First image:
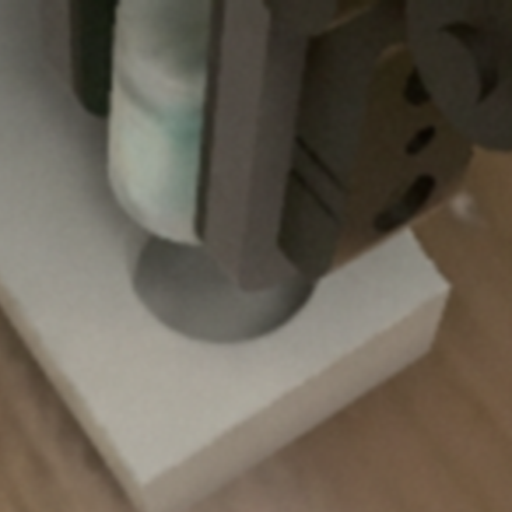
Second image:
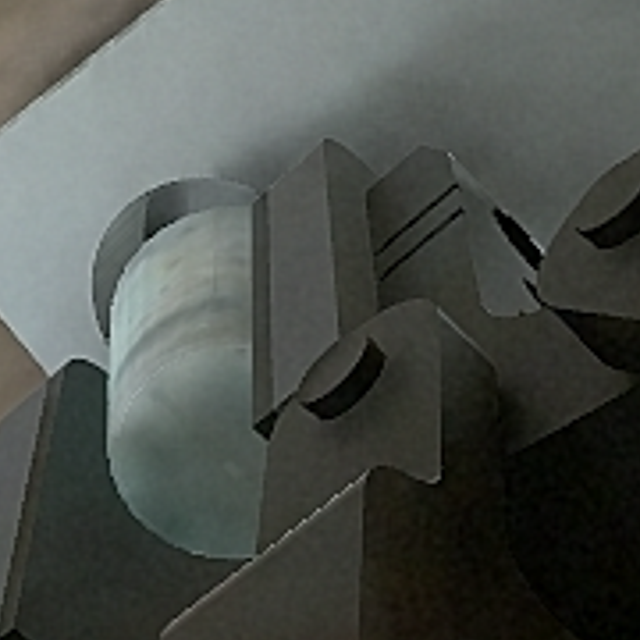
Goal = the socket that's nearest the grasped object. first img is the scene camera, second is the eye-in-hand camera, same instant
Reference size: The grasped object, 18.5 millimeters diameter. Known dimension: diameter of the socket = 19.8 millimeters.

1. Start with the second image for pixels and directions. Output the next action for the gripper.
Swing the grasped object's rear end 15.9 deg left, pivoting on its leading end. Move the grasped object 5 mm left and 2 mm down in the image. Then guide it straight in.
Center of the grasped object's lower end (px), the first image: (206, 165)
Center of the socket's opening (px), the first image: (224, 247)
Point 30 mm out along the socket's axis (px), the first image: (219, 118)
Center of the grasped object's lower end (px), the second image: (240, 326)
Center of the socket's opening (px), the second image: (215, 302)
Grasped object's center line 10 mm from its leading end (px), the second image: (237, 386)
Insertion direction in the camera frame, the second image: [0.24, -0.34, 0.91]
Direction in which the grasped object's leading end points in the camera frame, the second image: [-0.04, -0.36, 0.93]
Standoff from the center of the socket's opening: 9 mm
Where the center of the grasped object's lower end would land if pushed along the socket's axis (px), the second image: (275, 282)
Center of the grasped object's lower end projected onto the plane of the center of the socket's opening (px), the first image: (208, 201)

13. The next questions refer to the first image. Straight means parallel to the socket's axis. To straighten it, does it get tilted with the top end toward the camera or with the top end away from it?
Top toward
